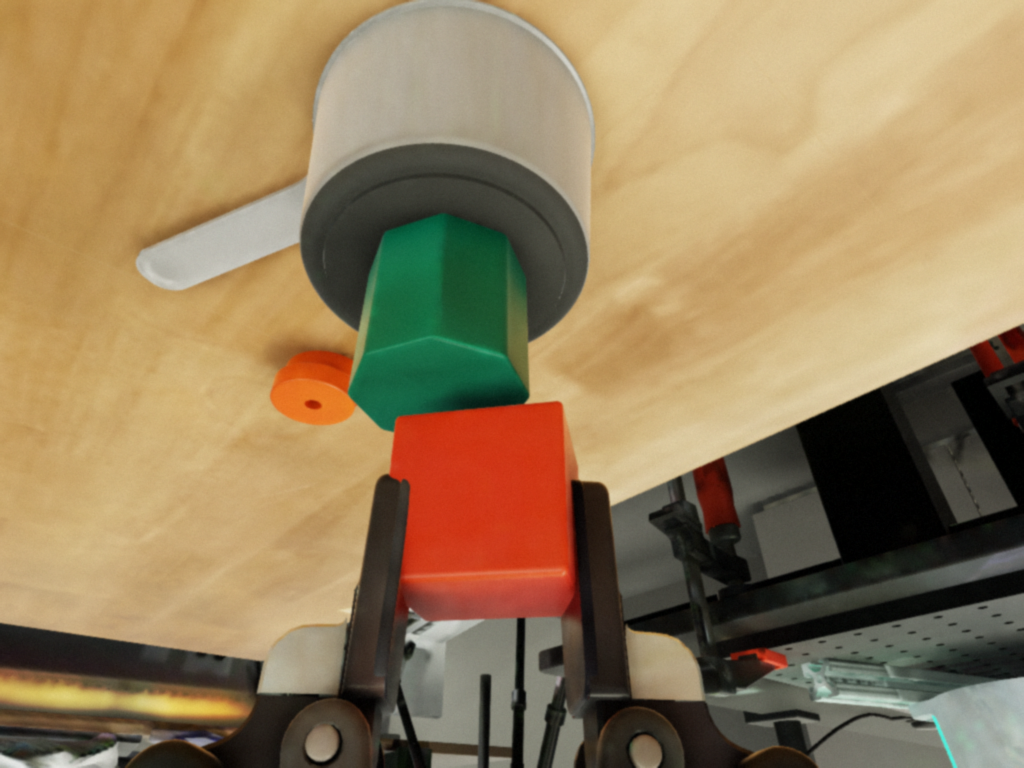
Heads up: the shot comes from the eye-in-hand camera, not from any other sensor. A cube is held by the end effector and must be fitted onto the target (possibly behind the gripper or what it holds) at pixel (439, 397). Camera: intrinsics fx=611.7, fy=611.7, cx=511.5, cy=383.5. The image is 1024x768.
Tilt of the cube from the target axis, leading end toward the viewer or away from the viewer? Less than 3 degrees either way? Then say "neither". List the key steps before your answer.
If it were straight, the cube would be seen about 59° from end-on
It's seen about 61° from end-on
Its rear end leans 61 - 59 = 2° away from the viewer, so its leading end points toward the viewer
=> neither
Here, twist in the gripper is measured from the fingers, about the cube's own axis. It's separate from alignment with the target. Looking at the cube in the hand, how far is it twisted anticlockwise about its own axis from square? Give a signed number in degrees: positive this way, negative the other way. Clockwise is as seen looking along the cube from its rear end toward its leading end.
15
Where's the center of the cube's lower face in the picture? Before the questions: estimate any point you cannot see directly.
[492, 440]
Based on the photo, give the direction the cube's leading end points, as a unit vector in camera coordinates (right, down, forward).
[0.01, -0.83, 0.56]
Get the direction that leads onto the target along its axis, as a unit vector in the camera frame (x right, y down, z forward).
[-0.01, -0.81, 0.59]
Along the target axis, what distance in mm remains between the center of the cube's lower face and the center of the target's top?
10.8 mm
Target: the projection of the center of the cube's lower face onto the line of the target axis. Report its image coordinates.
[436, 439]
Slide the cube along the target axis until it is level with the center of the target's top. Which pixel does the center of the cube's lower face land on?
[492, 398]
